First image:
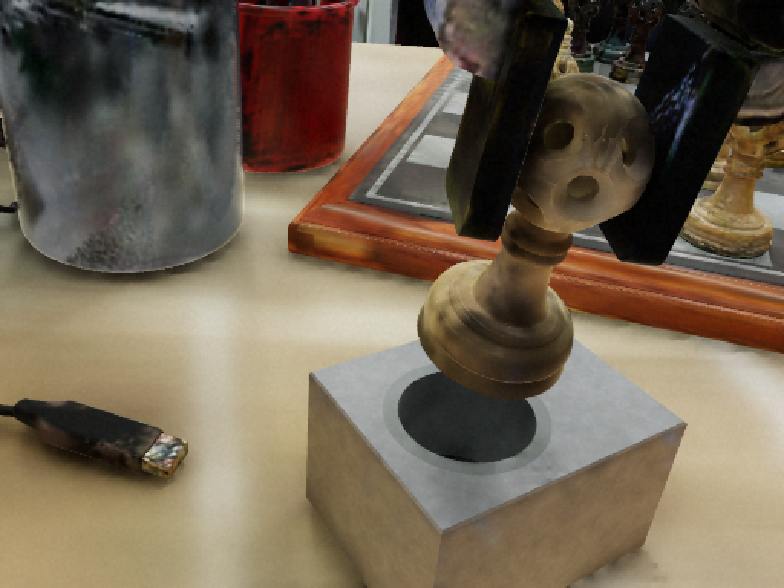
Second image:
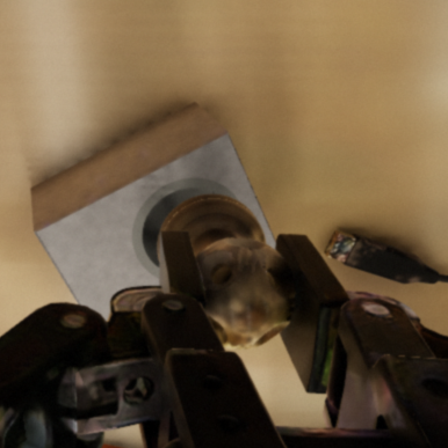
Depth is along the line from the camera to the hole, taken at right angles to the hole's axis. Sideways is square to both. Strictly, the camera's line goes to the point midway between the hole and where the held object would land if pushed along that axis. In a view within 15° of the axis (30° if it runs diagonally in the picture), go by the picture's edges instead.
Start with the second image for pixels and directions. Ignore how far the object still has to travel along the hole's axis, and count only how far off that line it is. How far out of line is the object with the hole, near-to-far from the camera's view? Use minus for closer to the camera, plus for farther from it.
-6.2 mm

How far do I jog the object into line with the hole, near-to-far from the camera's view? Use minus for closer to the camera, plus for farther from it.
+6.2 mm

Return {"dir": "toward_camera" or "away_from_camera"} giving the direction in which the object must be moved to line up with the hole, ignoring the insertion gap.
{"dir": "away_from_camera"}

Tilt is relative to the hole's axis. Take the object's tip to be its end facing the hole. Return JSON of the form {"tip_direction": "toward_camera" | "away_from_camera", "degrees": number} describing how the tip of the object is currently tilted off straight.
{"tip_direction": "away_from_camera", "degrees": 13}

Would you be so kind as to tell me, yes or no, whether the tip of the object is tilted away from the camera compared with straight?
Yes

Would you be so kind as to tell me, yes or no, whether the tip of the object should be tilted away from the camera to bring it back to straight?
No
